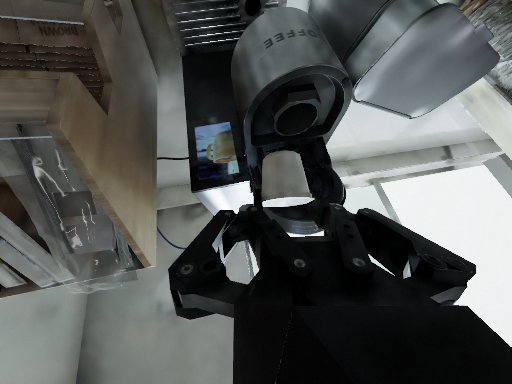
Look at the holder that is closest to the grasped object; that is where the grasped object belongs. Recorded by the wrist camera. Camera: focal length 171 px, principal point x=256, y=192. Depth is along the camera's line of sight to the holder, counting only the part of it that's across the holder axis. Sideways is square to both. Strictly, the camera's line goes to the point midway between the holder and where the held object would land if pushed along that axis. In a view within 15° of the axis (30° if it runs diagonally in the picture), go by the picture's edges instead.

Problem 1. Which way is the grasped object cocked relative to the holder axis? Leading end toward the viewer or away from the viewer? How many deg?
Toward, 5°
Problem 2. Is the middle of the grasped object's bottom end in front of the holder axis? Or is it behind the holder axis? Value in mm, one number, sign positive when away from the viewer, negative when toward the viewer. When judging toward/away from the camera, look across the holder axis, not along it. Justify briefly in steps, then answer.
Leading end at x=281, y=158, holder at x=296, y=120
Gap along the axis ≈ 46.2 mm
Pushed straight in, it lands at x=270, y=123
Its miss has a component of 8.2 px toward the viewer
Scale that way ≈ 0.62 px/mm
Offset = 8.2 / 0.62 = 13.2 mm
=> -13.2
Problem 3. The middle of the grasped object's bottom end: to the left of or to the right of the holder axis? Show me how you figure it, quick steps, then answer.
Leading end at x=281, y=158, holder at x=296, y=120
Gap along the axis ≈ 46.2 mm
Pushed straight in, it lands at x=270, y=123
Its miss has a component of 25.8 px to the left
Scale that way ≈ 0.95 px/mm
Offset = 25.8 / 0.95 = 27.2 mm
=> Left
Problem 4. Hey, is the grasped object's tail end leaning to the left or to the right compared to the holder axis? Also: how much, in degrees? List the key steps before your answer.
Leading end at x=281, y=158
30 mm back along its center line: x=284, y=188
If it were straight, that would be at x=289, y=185
The difference has a component of 6.1 px to the left
At about 1.08 px/mm, that's 6.1 / 1.08 = 5.6 mm
Its tail end leans asin(5.6 / 30) = 11° that way, so its leading end points to the right
=> Left, 11°
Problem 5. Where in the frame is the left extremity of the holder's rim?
x=276, y=128
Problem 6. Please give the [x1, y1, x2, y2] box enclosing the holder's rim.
[276, 102, 316, 134]
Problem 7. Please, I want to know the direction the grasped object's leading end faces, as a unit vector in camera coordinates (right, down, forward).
[-0.07, -0.97, 0.23]
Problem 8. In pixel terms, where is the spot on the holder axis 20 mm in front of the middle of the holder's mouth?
x=301, y=134
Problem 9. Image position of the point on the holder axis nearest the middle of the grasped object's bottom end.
x=309, y=154
